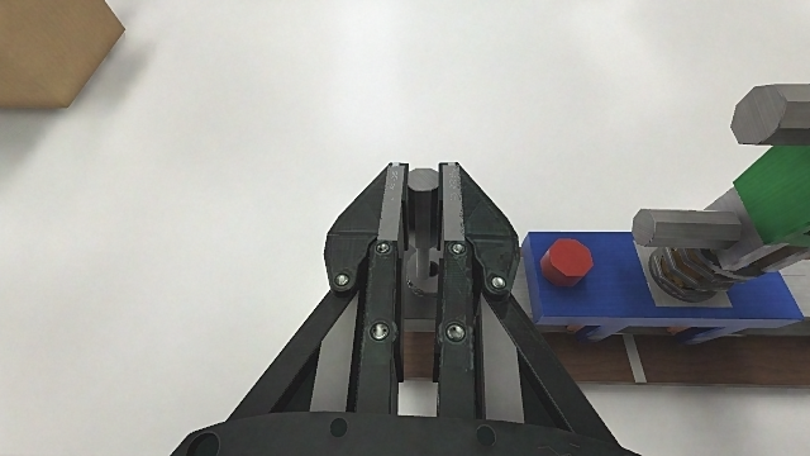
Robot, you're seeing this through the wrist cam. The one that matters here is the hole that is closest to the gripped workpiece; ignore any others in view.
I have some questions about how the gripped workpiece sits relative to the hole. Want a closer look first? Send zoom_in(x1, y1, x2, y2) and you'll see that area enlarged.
zoom_in(340, 210, 470, 340)
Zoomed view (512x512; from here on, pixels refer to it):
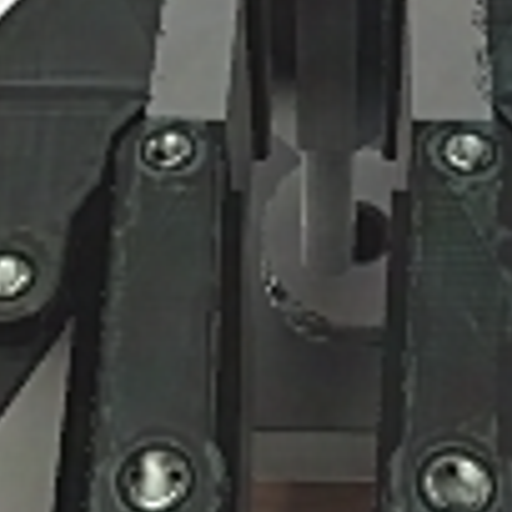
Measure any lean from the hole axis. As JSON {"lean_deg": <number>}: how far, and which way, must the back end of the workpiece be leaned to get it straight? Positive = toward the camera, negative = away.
{"lean_deg": 17}
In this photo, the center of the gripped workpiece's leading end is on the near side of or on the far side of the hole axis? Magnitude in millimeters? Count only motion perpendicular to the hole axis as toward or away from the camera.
6 mm to the near side
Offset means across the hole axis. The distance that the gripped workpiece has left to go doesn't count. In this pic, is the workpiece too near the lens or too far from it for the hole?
Too near
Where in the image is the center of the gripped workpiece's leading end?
(327, 262)
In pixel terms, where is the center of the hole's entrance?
(358, 233)
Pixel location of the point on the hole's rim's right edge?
(388, 235)
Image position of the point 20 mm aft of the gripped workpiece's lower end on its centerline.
(327, 145)
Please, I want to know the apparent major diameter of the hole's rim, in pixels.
59
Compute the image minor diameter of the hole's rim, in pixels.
54
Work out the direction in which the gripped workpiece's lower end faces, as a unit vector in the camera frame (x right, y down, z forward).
[0.03, 0.73, 0.68]
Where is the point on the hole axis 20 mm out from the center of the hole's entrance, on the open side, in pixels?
(364, 161)
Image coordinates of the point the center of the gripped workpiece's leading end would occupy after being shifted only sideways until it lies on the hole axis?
(359, 221)
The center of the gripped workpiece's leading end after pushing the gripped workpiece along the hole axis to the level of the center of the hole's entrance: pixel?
(327, 273)
